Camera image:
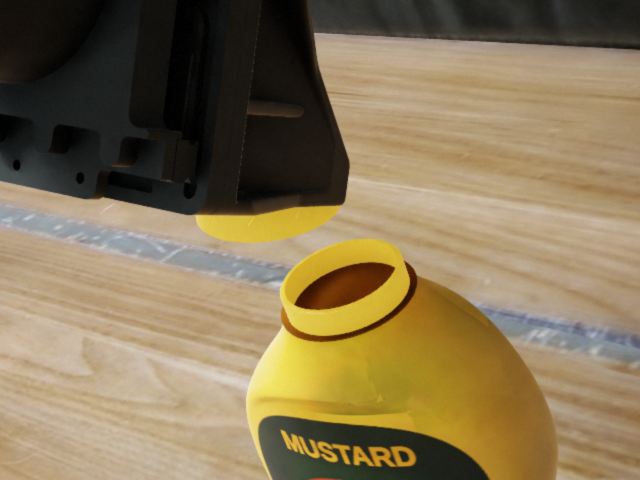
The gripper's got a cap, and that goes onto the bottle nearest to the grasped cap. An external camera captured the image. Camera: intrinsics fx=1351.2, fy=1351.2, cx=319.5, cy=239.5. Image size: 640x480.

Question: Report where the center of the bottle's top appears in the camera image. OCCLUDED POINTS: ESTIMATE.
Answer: [340, 274]
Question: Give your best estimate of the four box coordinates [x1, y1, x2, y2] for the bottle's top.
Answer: [279, 237, 402, 313]
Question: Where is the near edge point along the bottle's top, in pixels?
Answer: [353, 306]
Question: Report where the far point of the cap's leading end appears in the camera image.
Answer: [258, 180]
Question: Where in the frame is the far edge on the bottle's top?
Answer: [328, 244]
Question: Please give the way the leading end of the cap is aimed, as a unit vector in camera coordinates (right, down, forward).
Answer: [0.12, 0.89, 0.45]
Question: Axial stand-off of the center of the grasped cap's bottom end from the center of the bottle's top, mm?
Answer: 22.5 mm
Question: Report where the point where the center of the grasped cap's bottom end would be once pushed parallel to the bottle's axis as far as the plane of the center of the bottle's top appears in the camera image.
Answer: [294, 274]
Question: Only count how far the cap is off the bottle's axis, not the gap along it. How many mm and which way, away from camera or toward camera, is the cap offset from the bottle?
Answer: 8.9 mm away from the camera.
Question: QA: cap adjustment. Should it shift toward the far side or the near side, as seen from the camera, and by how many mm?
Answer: Near side, 8.9 mm
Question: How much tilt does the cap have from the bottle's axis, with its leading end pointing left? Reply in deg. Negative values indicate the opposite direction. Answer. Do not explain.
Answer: 11
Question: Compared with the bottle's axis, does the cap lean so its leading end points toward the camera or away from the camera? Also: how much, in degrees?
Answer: Toward, 1°
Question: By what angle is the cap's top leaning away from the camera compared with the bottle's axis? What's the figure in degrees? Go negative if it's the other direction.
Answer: 1
